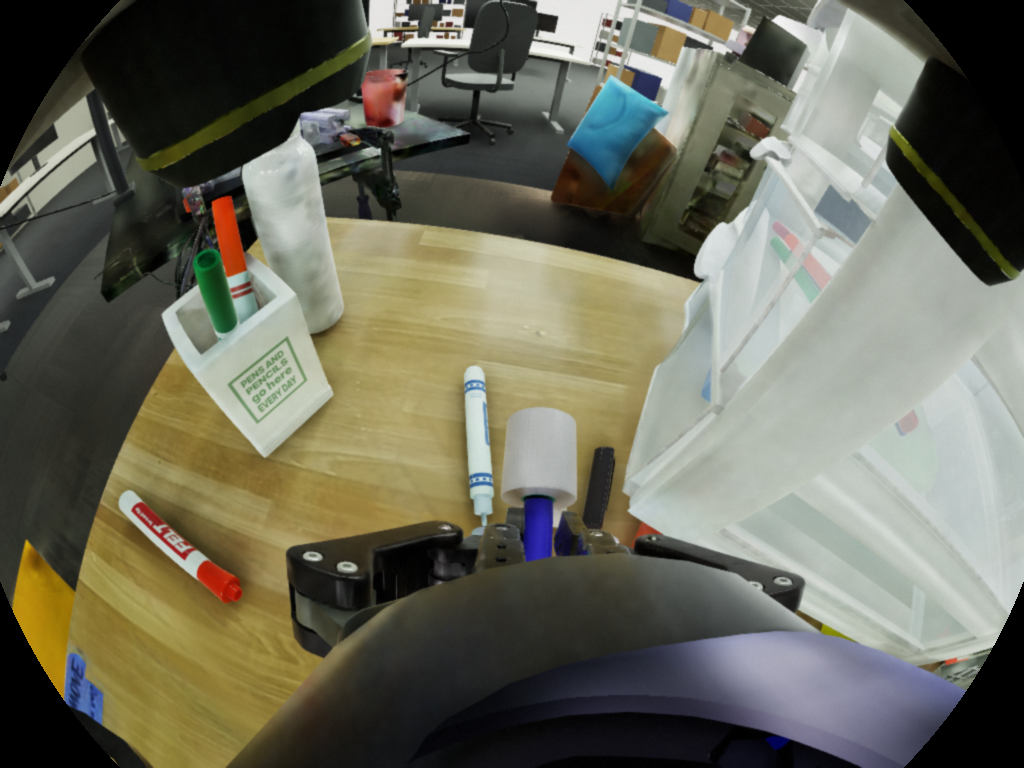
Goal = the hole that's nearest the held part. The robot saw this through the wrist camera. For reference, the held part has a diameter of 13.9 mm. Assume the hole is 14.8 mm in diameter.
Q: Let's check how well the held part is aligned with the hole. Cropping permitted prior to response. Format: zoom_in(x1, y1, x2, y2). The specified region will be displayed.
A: zoom_in(480, 480, 580, 580)
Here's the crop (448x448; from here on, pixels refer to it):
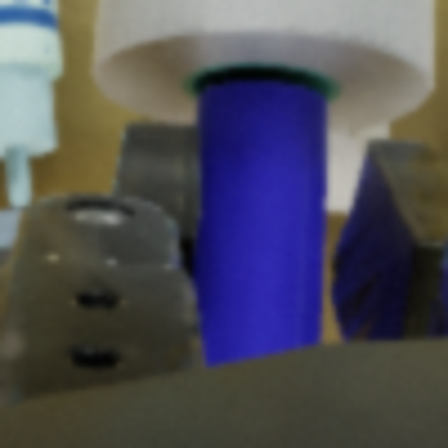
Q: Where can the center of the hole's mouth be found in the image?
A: [261, 89]
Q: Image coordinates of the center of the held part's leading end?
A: [262, 100]
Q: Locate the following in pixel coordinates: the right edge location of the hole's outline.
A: [331, 91]
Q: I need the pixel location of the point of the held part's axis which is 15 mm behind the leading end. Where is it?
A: [255, 239]
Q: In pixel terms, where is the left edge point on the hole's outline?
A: [192, 85]
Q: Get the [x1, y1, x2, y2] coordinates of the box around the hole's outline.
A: [192, 66, 331, 109]
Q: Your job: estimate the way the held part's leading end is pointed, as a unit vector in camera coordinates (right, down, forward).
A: [0.07, -0.81, 0.58]
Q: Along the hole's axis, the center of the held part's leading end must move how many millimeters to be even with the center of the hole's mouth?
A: 2.4 mm
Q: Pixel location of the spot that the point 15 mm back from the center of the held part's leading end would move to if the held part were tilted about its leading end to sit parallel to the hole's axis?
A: [255, 239]
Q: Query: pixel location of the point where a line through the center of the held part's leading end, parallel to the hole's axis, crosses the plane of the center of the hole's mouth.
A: [263, 79]
